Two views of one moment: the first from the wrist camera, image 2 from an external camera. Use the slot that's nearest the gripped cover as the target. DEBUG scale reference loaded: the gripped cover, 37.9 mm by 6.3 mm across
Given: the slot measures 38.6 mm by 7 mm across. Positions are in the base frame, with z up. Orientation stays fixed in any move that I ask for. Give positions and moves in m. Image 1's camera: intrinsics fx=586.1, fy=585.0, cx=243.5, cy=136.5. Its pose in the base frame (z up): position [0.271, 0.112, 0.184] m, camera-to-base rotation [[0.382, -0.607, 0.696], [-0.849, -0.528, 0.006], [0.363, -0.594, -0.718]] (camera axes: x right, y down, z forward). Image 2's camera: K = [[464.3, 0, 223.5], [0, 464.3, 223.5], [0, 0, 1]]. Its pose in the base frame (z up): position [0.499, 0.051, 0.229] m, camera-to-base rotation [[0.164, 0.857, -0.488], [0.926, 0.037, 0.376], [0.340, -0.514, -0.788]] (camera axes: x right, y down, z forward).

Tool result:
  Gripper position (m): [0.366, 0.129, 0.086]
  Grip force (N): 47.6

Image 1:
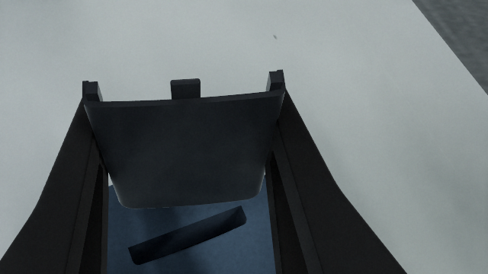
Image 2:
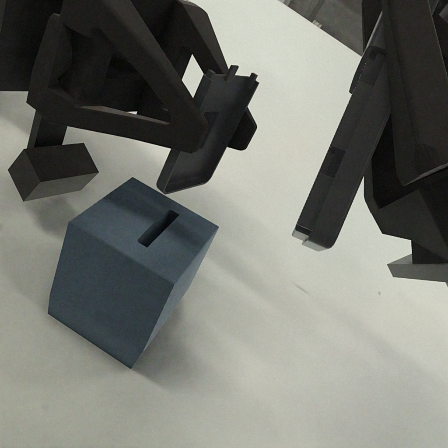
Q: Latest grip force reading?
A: 47.6 N
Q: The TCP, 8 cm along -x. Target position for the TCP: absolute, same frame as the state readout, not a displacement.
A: [0.286, 0.129, 0.086]
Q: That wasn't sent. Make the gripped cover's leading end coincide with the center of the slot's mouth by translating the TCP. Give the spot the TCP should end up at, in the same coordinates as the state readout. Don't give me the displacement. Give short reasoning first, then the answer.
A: Now at [0.366, 0.129, 0.086]
Move by [0.007, -0.006, -0.028]
x: 0.366 + 0.007 = 0.373
y: 0.129 - 0.006 = 0.123
z: 0.086 - 0.028 = 0.058
Answer: [0.373, 0.123, 0.058]
